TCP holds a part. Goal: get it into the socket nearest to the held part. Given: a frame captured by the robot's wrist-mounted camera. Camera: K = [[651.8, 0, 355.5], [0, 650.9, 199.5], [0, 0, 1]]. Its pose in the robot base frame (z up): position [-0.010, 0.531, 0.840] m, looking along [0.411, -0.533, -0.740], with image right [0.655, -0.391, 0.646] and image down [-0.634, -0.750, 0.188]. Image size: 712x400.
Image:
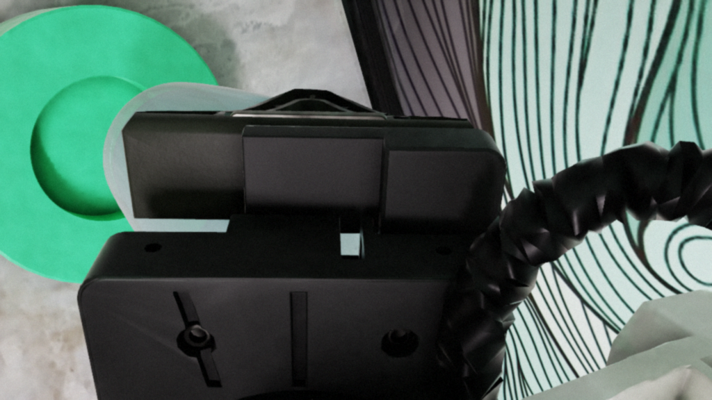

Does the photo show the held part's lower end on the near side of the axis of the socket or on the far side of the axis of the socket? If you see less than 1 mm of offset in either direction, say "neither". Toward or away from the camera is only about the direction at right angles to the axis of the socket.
far side
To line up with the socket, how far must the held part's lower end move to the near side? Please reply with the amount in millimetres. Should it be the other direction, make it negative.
11.9
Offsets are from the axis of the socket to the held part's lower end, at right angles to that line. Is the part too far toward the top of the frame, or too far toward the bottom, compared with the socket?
Too far toward the top
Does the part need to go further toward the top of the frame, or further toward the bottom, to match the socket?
Further toward the bottom
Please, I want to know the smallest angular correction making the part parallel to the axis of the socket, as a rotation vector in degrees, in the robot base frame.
[-9, 4, 0]
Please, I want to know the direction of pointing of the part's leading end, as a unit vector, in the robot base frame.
[0.08, 0.16, -0.98]
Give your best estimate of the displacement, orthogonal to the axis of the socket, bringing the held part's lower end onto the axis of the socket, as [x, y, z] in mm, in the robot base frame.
[-13.1, 5.4, 0.0]
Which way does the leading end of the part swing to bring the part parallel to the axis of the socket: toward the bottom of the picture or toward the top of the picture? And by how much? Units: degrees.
9° down
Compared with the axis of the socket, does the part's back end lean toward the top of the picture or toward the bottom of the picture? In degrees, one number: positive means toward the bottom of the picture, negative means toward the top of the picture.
9
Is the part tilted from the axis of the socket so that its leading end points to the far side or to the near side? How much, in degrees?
5° to the near side
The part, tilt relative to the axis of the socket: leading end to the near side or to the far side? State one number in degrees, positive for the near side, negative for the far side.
5
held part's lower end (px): [171, 150]
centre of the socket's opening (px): [109, 149]
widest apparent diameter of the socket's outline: 148 px
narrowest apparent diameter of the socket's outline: 144 px
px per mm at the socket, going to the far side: 2.4
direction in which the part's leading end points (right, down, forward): [-0.65, -0.35, 0.67]
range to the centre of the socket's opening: 29.5 cm
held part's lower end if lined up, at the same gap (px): [137, 160]
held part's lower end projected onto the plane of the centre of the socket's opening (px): [140, 141]
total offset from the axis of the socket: 14.1 mm
